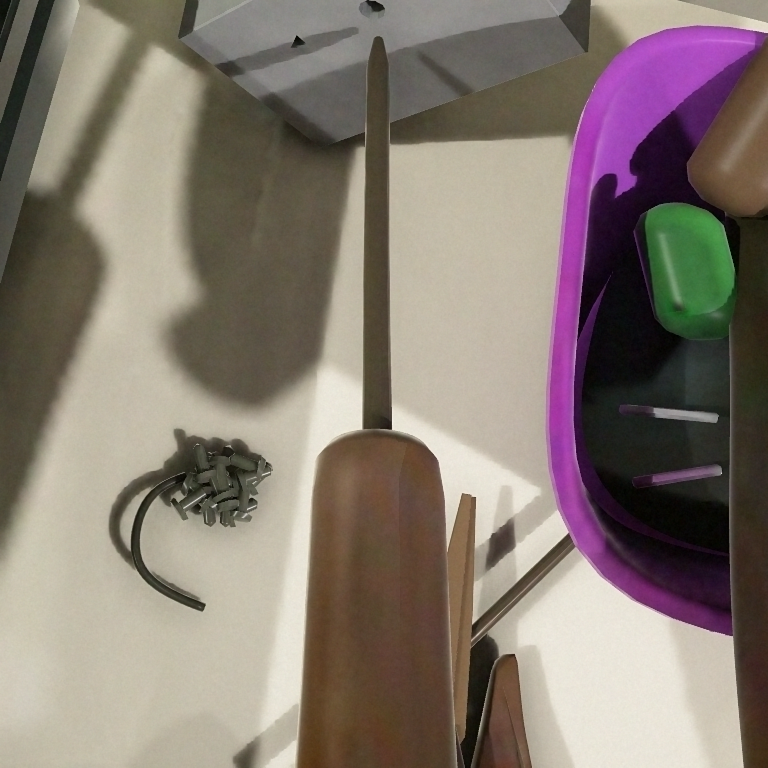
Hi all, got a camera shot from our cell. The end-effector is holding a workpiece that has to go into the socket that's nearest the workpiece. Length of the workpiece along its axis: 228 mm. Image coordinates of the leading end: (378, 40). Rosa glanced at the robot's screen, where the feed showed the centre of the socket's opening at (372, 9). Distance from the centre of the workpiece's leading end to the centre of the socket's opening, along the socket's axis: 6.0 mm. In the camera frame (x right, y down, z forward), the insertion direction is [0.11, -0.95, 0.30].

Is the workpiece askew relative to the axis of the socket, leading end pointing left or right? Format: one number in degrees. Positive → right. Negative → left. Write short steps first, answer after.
Leading end at (378, 40)
50 mm back along its center line: (377, 203)
If it were straight, that would be at (352, 226)
The difference has a component of 21.1 px right
At about 4.62 px/mm, that's 21.1 / 4.62 = 4.6 mm
Its back end leans asin(4.6 / 50) = 5° that way, so its leading end points left
Final answer: -5

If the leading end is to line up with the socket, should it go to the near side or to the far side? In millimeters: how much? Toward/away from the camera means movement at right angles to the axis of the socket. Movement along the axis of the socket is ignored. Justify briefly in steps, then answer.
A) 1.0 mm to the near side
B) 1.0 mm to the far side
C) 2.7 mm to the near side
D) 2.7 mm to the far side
Leading end at (378, 40), socket at (372, 9)
Gap along the axis ≈ 6.0 mm
Pushed straight in, it lands at (381, 19)
Its miss has a component of 7.9 px to the far side
Scale that way ≈ 2.92 px/mm
Offset = 7.9 / 2.92 = 2.7 mm
Final answer: C

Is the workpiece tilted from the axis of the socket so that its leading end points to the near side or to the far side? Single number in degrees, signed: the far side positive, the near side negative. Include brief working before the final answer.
If it were straight, the workpiece would be seen about 51° from end-on
It's seen about 40° from end-on
Its back end leans 51 - 40 = 11° to the near side, so its leading end points to the far side
Final answer: +11

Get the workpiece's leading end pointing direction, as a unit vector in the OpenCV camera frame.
[0.00, -0.88, 0.48]

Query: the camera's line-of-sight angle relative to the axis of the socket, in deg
50°

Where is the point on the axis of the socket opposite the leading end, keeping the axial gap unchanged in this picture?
(369, 30)
